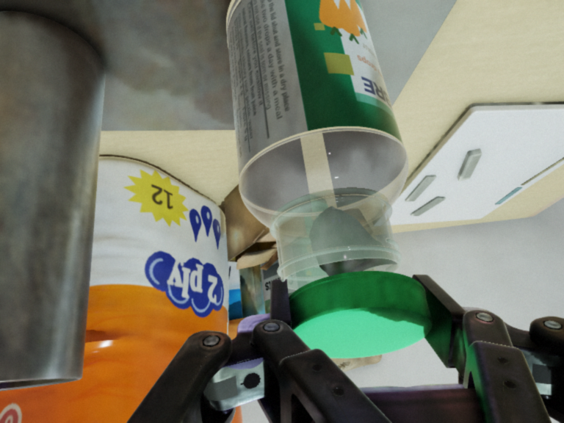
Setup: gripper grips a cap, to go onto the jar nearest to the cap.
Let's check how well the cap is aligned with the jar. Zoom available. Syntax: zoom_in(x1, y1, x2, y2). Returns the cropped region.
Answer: zoom_in(220, 160, 460, 400)
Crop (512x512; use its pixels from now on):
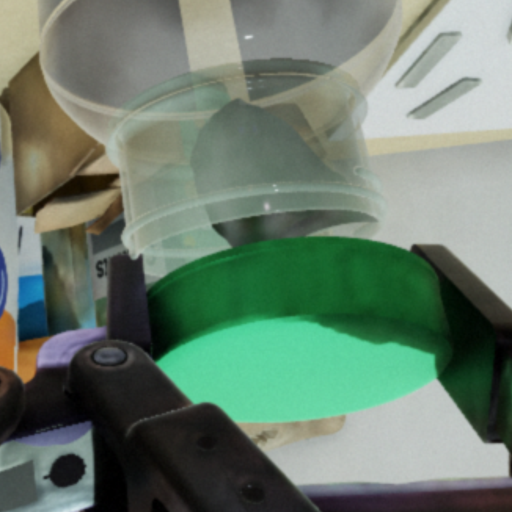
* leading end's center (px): [285, 309]
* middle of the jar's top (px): [256, 247]
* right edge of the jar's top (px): [386, 226]
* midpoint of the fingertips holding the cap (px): [272, 279]
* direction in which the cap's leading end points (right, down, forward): [-0.04, -0.78, 0.62]
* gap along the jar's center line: 12.5 mm
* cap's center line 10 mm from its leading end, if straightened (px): [295, 361]
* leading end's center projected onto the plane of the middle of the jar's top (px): [273, 248]

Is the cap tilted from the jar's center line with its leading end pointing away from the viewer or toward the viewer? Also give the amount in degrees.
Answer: 15° away

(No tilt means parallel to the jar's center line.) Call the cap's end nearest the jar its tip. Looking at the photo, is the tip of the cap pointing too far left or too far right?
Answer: It's pointing too far right.

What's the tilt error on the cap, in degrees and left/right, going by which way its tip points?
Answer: 2° right
